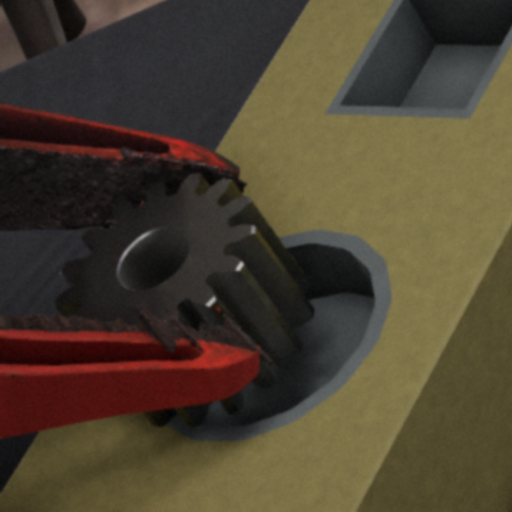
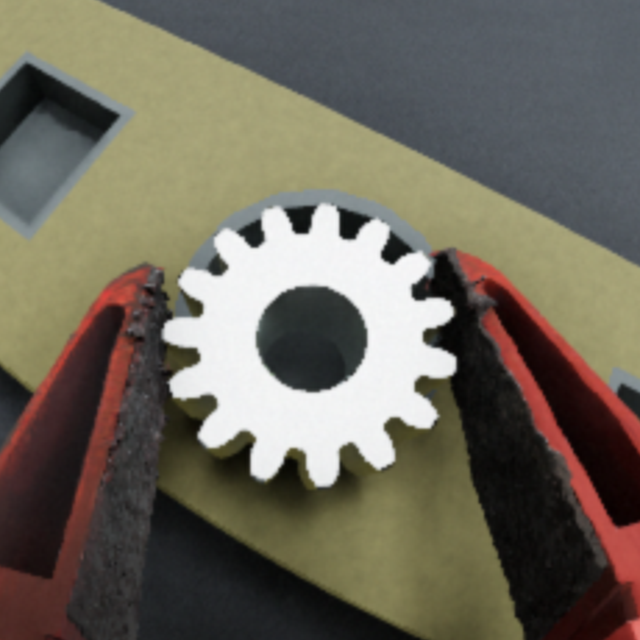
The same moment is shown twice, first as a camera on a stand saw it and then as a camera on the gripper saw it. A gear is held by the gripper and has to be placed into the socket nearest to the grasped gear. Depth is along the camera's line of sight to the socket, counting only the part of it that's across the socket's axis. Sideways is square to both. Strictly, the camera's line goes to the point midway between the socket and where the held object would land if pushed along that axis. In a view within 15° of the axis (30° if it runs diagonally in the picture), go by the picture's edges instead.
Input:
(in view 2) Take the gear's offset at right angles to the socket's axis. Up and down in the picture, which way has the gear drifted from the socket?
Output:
Down
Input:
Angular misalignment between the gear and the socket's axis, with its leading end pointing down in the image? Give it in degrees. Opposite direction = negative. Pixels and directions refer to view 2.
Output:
0
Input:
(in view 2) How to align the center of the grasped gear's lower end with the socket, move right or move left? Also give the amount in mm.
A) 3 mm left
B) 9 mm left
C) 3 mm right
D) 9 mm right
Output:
C
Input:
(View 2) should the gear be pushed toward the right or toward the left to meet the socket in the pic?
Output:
toward the right
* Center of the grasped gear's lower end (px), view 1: (217, 340)
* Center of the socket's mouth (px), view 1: (268, 333)
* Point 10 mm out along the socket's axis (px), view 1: (244, 299)
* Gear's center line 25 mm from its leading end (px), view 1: (153, 258)
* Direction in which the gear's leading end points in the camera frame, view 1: [0.42, 0.65, 0.63]
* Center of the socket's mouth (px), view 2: (316, 314)
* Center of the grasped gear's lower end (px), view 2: (303, 371)
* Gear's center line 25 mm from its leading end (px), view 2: (312, 337)
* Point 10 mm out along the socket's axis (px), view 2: (318, 298)
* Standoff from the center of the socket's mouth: 1 mm
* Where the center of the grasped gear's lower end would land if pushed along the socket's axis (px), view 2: (303, 371)
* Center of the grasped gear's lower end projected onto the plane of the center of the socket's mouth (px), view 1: (218, 343)
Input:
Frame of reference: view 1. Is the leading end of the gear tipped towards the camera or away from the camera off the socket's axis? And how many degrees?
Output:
Away, 1°
